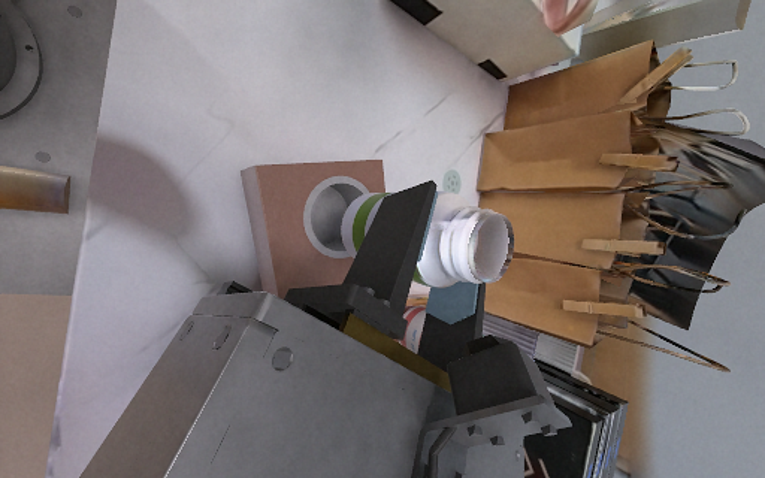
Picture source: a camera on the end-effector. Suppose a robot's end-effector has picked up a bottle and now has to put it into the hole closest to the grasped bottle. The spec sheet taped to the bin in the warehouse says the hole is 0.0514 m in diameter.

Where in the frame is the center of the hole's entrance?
[343, 217]
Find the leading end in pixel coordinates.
[370, 228]
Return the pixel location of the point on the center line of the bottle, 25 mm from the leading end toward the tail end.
[392, 231]
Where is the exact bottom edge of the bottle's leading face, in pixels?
[365, 261]
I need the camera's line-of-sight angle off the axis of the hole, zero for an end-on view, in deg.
29
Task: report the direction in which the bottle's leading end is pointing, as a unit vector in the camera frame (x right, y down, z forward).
[-0.59, -0.12, 0.80]
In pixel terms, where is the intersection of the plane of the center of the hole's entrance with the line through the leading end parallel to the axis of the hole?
[351, 225]
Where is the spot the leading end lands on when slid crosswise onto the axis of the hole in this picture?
[361, 219]
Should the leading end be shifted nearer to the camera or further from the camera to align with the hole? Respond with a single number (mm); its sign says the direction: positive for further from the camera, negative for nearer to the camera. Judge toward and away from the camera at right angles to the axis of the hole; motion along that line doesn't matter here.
-8
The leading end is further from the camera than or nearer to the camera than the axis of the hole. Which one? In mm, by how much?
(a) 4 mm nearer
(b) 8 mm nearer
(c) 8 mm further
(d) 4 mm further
c
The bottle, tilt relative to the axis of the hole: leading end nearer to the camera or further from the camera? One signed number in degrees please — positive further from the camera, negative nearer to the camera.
+1
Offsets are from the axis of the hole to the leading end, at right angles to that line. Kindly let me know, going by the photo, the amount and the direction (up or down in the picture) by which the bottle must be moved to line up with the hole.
Up, 5 mm
